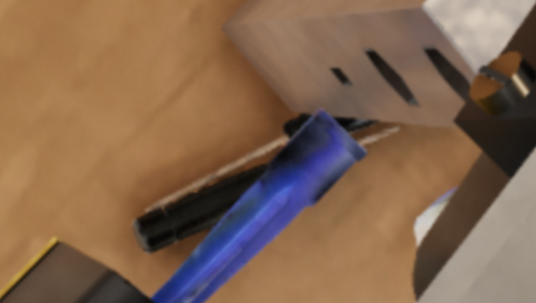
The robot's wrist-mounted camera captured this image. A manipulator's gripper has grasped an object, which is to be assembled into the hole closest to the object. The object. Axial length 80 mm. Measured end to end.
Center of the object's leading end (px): (344, 130)
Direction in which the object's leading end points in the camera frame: [0.70, -0.72, -0.02]
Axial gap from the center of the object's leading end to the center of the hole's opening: 13.9 mm
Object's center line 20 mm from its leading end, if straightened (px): (266, 211)
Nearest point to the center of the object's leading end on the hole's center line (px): (341, 131)
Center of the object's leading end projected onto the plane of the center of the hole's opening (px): (396, 76)

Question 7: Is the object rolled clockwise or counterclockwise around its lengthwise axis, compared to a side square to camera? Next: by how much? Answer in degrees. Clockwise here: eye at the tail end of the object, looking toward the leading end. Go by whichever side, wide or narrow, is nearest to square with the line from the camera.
19.4° clockwise

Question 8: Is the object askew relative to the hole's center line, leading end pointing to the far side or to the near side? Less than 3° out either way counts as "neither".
Near side

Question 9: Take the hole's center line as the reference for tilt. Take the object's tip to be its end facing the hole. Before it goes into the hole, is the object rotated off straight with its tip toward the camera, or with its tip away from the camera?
It's rotated with its tip toward the camera.
